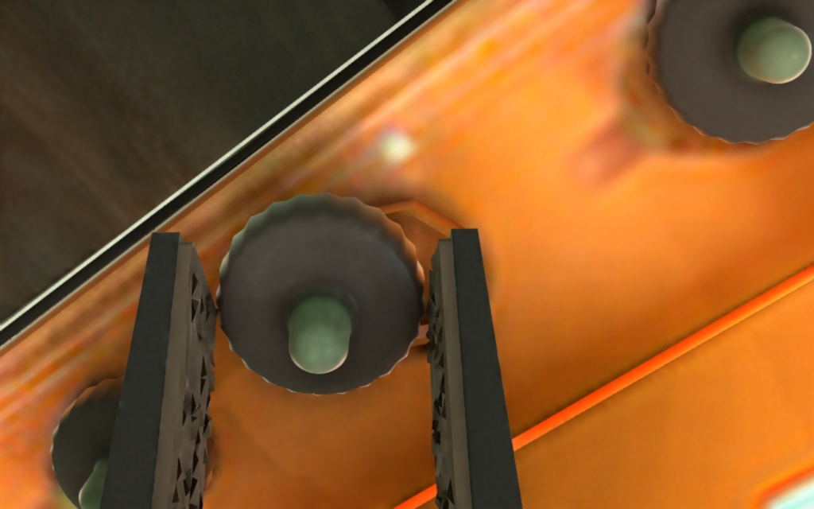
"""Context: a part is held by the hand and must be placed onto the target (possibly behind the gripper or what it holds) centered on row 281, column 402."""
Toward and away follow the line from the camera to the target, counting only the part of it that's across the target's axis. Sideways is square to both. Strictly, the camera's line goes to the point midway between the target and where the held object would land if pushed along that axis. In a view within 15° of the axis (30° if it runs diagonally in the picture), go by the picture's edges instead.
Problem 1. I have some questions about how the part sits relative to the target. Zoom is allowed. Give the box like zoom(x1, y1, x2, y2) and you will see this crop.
zoom(90, 30, 550, 490)
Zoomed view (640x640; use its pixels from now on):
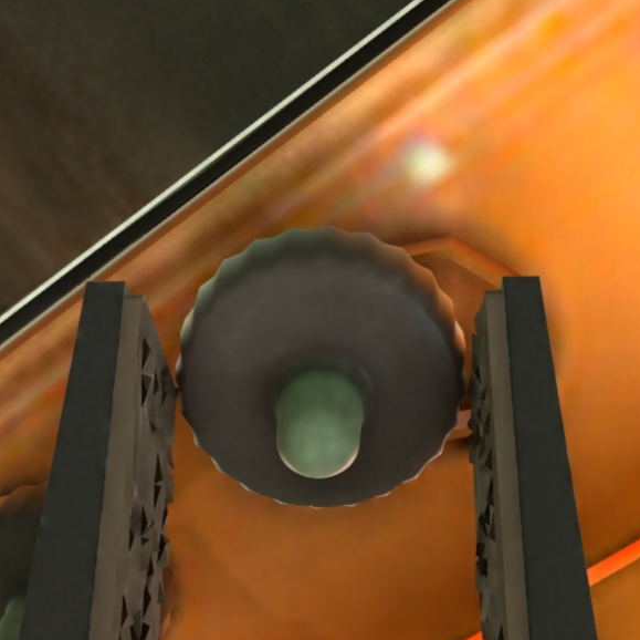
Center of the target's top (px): (434, 349)
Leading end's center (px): (324, 355)
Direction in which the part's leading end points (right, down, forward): [-0.06, -0.41, 0.91]
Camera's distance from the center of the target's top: 17.5 cm
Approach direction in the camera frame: [0.10, -0.33, 0.94]
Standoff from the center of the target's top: 19.0 mm
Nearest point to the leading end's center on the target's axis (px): (418, 402)
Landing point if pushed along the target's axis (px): (349, 306)
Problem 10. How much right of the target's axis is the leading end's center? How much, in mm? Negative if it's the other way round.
-13.4
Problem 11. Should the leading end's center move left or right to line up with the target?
Right
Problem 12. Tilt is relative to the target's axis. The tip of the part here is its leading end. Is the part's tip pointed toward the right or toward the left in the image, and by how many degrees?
Toward the left, 10°
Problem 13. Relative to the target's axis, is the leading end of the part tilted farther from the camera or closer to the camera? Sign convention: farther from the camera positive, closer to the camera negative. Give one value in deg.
-1
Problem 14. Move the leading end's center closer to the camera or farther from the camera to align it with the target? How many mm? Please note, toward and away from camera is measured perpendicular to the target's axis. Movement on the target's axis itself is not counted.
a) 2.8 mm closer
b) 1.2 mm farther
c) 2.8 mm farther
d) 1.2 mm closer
b
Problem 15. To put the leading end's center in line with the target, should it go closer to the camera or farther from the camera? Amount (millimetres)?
1.2 mm farther
